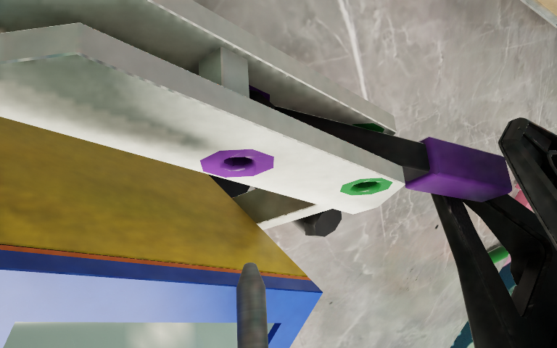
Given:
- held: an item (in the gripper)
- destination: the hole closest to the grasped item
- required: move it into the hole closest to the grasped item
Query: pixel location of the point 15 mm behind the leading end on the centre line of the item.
[252, 339]
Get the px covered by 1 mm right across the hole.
4.3
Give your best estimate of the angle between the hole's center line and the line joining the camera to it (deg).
68°
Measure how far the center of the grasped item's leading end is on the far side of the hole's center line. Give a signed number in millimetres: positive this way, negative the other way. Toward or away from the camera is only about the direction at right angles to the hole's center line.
-5.9
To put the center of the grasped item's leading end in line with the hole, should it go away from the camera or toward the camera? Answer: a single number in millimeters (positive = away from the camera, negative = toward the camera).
5.9
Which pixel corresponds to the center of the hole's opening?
[237, 164]
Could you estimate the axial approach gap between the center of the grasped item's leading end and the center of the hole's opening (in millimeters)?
24.7 mm
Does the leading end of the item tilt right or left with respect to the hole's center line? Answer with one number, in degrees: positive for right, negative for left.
1
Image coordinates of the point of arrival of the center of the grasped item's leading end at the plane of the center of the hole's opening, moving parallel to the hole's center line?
[244, 154]
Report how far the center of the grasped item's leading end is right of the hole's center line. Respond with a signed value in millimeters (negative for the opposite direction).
1.7
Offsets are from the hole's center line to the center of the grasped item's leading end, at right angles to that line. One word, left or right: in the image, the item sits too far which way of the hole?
right
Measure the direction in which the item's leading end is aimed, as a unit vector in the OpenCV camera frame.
[-0.06, -0.91, 0.40]
